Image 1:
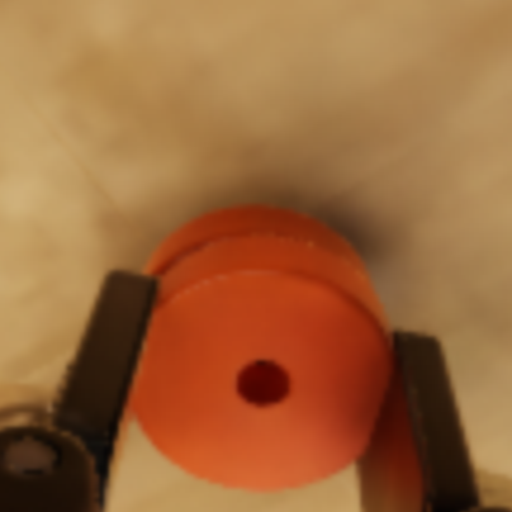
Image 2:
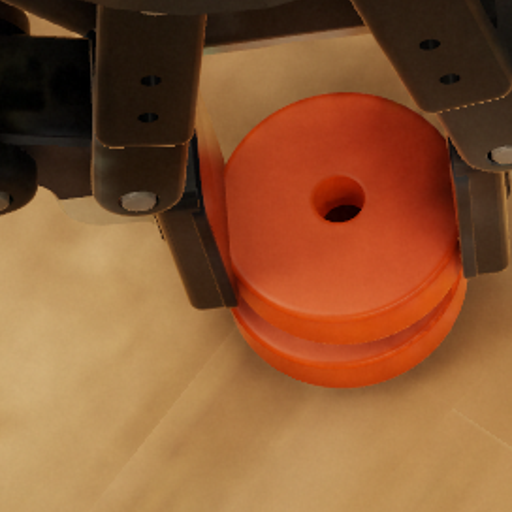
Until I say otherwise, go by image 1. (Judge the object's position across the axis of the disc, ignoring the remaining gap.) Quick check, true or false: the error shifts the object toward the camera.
True
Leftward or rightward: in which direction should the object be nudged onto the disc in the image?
Leftward
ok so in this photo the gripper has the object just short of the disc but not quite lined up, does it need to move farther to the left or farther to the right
farther to the left
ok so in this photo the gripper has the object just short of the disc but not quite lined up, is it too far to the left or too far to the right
too far to the right
